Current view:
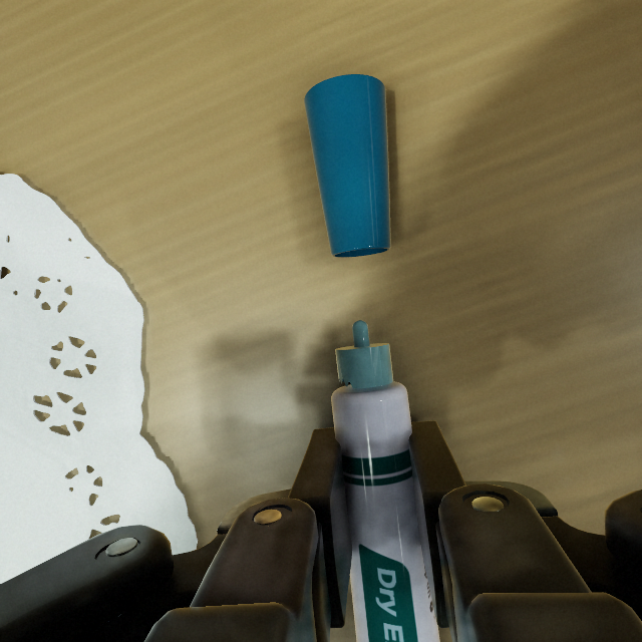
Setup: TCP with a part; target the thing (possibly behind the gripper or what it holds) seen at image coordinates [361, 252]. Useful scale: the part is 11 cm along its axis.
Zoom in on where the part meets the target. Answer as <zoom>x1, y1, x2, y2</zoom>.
<zoom>160, 190, 490, 520</zoom>
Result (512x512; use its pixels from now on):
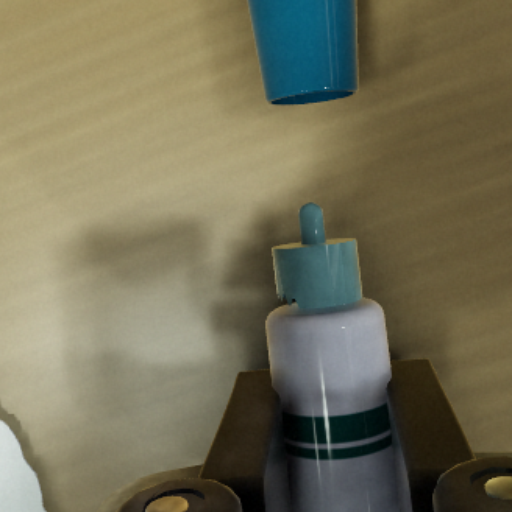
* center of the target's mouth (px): (312, 98)
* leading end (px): (309, 202)
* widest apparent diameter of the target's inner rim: 84 px
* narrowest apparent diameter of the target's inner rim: 10 px
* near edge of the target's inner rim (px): (311, 92)
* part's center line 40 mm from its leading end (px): (342, 487)
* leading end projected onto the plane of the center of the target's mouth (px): (297, 97)
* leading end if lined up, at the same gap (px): (322, 200)
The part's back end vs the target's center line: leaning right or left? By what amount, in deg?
right, 1°
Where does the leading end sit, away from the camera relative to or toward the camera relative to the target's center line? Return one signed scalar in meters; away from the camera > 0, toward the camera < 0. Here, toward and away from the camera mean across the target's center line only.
-0.0021
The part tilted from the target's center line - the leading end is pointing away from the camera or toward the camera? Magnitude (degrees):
away, 1°
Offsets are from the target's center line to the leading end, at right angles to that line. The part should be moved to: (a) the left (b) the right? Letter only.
b
